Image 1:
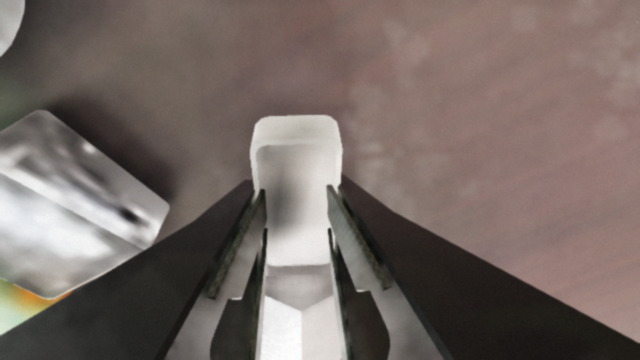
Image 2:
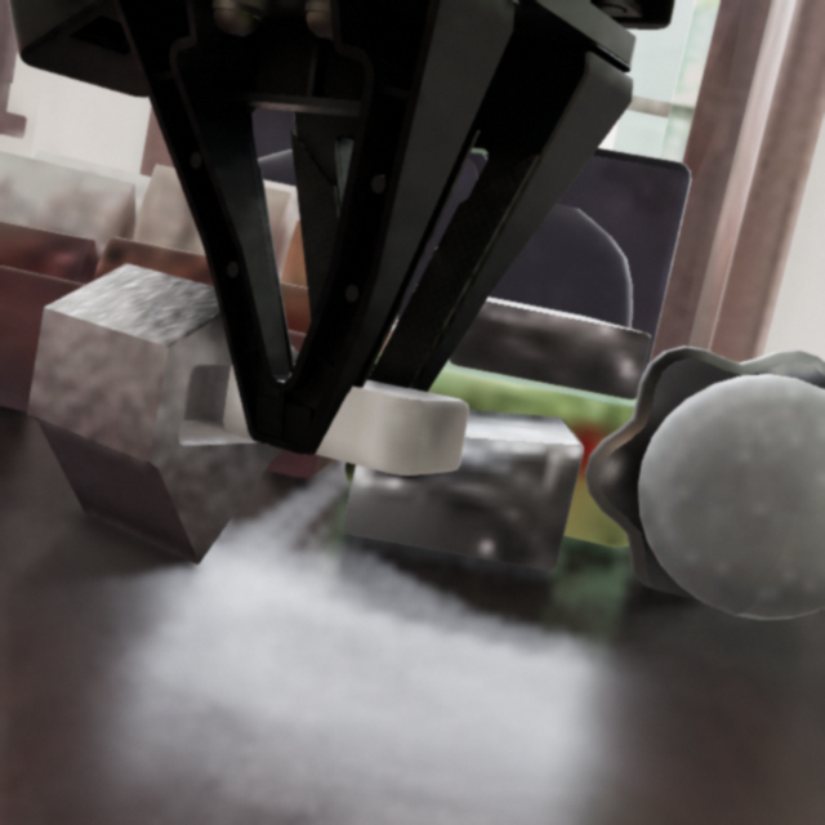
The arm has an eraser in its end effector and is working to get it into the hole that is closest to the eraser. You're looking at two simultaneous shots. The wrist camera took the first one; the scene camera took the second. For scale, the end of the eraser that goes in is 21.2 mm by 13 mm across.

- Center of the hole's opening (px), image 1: (300, 256)
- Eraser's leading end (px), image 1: (299, 250)
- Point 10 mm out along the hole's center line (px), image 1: (300, 232)
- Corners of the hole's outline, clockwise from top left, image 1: (264, 240), (334, 239), (339, 273), (260, 276)
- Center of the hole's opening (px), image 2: (229, 405)
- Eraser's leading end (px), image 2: (255, 394)
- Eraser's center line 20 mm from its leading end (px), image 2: (338, 414)
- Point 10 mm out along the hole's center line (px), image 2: (267, 418)
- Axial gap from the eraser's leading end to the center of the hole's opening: 5.8 mm
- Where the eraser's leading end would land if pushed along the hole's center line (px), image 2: (233, 387)
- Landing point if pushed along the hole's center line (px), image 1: (299, 264)

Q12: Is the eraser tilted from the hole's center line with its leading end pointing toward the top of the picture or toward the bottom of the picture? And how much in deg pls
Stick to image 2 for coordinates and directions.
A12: 4° down

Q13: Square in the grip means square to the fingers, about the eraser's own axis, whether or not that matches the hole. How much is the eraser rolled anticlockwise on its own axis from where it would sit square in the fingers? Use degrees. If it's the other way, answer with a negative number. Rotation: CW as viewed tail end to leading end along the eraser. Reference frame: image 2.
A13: -1

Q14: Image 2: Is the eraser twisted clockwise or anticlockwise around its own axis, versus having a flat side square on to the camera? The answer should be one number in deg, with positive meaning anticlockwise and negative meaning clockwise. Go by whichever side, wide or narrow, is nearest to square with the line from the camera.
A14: 8

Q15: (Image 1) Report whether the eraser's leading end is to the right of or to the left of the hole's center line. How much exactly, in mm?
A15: 0.1 mm left

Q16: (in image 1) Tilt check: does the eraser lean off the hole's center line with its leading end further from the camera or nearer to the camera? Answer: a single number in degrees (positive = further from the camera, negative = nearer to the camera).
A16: 4

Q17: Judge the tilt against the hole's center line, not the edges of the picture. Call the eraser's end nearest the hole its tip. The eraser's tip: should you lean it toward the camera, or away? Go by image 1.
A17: toward
